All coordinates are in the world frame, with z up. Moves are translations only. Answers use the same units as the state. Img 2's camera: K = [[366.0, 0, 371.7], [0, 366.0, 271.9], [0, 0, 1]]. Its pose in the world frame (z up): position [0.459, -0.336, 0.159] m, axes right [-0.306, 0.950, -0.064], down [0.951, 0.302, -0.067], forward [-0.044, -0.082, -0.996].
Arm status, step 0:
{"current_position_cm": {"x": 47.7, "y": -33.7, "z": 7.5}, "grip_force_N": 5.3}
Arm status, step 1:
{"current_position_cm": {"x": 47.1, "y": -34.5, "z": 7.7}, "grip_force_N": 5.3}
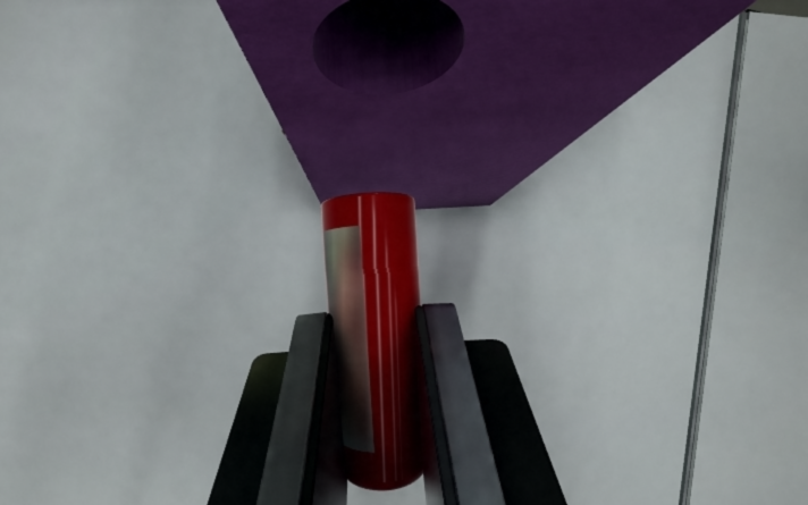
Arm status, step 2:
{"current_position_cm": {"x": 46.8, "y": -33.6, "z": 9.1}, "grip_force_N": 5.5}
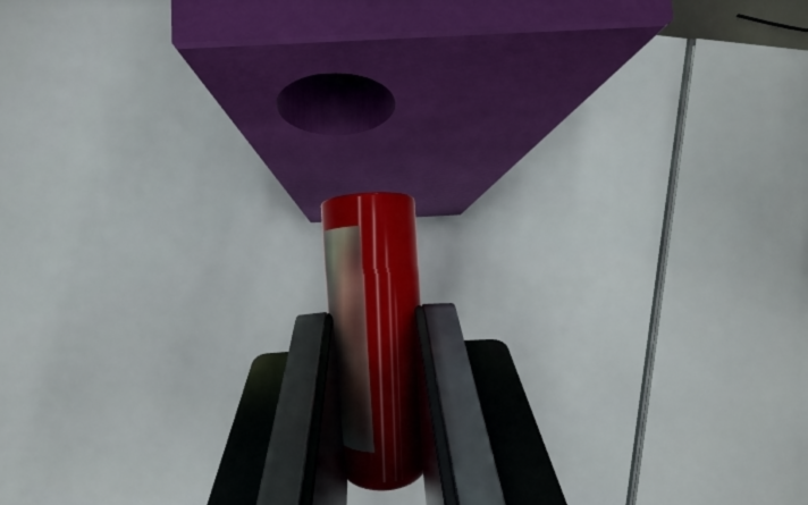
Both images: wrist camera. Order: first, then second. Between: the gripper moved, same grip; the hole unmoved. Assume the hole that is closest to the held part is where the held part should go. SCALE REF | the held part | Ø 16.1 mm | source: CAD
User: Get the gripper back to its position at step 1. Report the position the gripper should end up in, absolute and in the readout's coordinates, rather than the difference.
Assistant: {"x": 47.1, "y": -34.5, "z": 7.7}
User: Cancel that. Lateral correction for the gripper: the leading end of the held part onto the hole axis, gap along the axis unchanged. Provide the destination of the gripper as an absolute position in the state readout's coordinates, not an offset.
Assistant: {"x": 47.0, "y": -34.0, "z": 9.1}
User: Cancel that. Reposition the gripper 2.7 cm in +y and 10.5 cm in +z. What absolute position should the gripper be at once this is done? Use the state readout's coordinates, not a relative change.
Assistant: {"x": 46.8, "y": -30.9, "z": 19.6}
